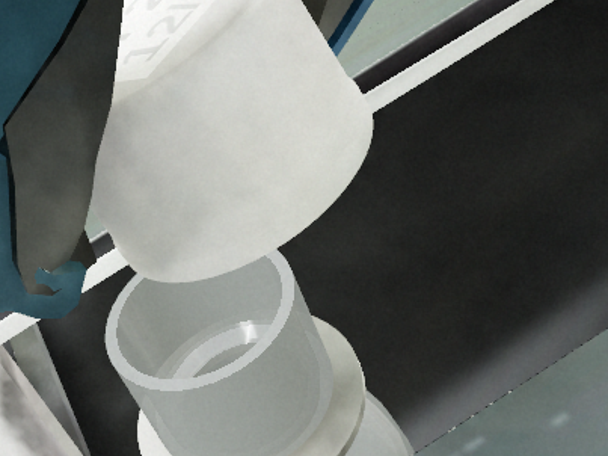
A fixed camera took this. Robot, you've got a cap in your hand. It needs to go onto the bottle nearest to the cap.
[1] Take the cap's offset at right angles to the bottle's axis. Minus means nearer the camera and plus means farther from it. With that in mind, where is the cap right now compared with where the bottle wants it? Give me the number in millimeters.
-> -12 mm
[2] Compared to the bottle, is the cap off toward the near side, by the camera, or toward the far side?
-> Toward the near side, 12 mm.
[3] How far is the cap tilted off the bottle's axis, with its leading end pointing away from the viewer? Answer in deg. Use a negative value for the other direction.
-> -7
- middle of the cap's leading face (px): [241, 175]
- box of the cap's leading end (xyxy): [122, 83, 372, 282]
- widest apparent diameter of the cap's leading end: 287 px
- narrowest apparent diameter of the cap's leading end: 141 px
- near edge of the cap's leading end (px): [281, 245]
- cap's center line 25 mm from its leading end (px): [149, 40]
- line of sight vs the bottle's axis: 48°
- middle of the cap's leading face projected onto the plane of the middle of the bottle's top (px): [301, 312]
